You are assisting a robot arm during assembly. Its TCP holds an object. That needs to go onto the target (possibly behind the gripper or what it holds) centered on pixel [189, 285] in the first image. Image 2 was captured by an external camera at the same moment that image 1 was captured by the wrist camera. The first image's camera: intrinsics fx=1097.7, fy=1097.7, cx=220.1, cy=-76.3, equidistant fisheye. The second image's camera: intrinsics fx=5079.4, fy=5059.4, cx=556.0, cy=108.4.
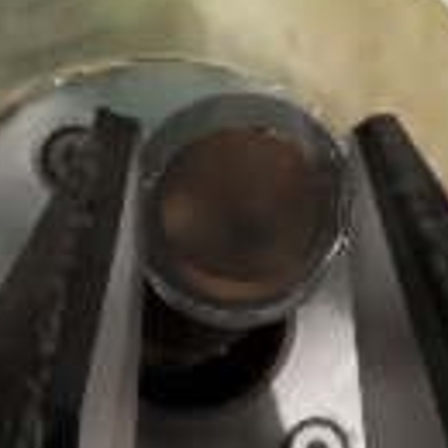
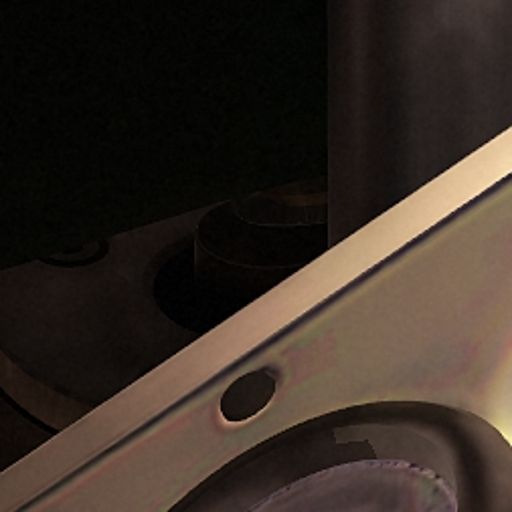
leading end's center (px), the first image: (237, 228)
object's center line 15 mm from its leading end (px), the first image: (240, 202)
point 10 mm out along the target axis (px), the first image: (213, 268)
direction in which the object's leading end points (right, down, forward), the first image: [-0.01, 0.45, 0.89]
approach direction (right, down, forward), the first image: [-0.29, 0.49, 0.82]
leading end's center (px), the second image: (334, 193)
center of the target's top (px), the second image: (270, 228)
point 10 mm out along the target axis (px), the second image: (270, 155)
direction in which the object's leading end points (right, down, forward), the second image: [0.18, 0.95, 0.26]
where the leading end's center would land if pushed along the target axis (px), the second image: (334, 232)
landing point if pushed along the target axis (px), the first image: (224, 238)
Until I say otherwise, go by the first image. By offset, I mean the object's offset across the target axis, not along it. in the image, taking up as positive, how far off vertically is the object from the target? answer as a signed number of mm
+6.3 mm
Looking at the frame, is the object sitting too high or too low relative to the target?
Too high
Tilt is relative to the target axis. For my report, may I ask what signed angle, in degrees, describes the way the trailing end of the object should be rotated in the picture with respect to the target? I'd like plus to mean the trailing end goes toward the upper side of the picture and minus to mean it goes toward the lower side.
+4°
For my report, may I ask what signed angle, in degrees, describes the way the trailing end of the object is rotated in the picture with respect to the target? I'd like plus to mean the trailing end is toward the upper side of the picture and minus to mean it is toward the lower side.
-4°
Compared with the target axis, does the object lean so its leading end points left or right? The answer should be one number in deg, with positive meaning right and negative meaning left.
16
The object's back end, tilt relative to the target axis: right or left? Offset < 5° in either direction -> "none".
left
